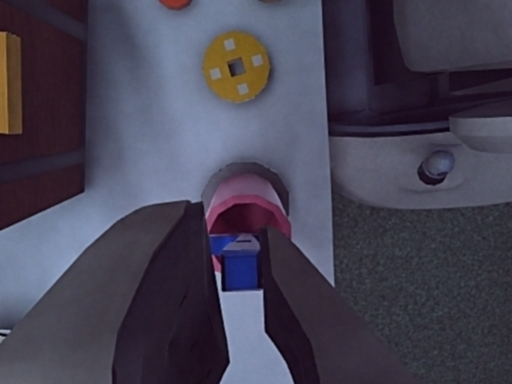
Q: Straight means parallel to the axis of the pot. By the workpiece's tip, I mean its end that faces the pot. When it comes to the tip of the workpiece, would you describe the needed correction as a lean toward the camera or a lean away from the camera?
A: Toward
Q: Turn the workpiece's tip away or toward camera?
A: toward
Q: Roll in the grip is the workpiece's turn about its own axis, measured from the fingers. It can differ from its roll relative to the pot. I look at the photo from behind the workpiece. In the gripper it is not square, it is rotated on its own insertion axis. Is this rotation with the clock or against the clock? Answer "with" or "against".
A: with
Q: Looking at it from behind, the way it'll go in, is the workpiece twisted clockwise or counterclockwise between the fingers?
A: clockwise
